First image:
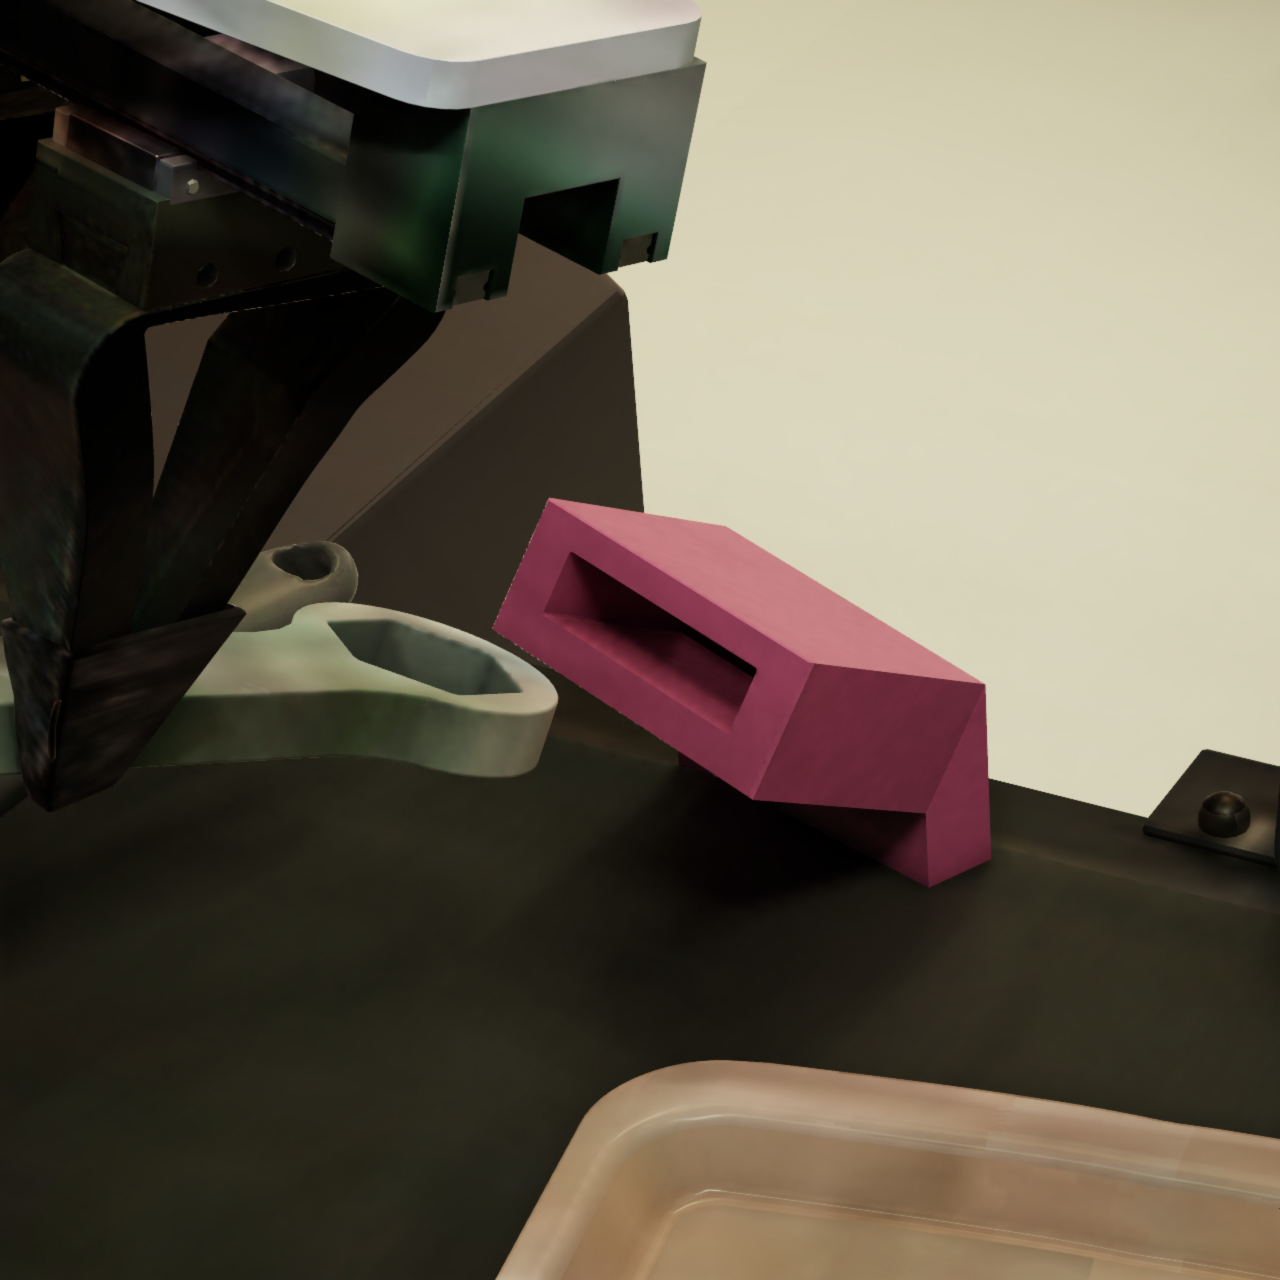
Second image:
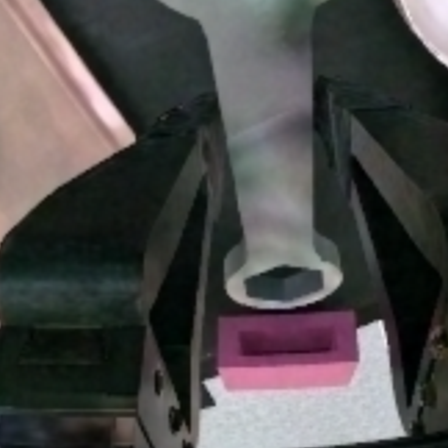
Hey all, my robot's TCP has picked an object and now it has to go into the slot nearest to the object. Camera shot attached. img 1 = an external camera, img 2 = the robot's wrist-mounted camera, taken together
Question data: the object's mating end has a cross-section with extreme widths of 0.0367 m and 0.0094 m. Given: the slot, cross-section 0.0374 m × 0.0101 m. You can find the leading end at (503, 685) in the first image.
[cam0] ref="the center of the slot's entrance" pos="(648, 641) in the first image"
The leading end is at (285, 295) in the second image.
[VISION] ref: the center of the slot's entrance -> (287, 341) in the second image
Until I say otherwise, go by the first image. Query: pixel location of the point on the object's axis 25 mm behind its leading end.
(382, 689)
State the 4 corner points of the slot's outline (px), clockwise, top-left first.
(570, 550), (757, 668), (728, 734), (542, 614)
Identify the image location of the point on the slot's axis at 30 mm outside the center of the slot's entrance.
(514, 624)
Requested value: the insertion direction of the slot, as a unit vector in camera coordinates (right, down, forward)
[0.60, 0.07, 0.80]
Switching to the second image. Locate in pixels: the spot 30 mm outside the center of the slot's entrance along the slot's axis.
(288, 317)
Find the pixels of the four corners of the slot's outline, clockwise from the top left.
(237, 330), (336, 326), (338, 351), (237, 355)
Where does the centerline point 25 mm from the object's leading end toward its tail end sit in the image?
(282, 262)
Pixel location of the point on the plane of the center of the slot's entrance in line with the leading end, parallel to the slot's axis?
(284, 320)
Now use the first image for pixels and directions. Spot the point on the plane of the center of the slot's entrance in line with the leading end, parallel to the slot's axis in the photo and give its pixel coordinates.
(627, 698)
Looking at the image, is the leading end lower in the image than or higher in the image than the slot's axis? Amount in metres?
0.0083 m lower
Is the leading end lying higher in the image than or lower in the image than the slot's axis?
lower
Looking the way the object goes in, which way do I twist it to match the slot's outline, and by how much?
Clockwise, 3°
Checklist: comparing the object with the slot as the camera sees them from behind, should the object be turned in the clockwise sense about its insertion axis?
Yes
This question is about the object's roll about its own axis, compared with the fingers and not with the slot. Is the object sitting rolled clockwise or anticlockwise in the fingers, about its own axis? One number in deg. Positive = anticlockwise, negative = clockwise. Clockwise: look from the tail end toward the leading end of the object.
+1
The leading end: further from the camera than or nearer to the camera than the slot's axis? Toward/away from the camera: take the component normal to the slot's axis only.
further
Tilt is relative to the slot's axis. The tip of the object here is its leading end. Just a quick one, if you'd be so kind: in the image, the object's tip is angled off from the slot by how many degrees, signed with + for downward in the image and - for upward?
-5°
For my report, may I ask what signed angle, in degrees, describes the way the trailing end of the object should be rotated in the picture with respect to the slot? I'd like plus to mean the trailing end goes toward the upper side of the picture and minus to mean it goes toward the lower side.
+5°
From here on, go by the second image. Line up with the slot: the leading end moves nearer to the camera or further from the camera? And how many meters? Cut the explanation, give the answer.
0.0086 m nearer
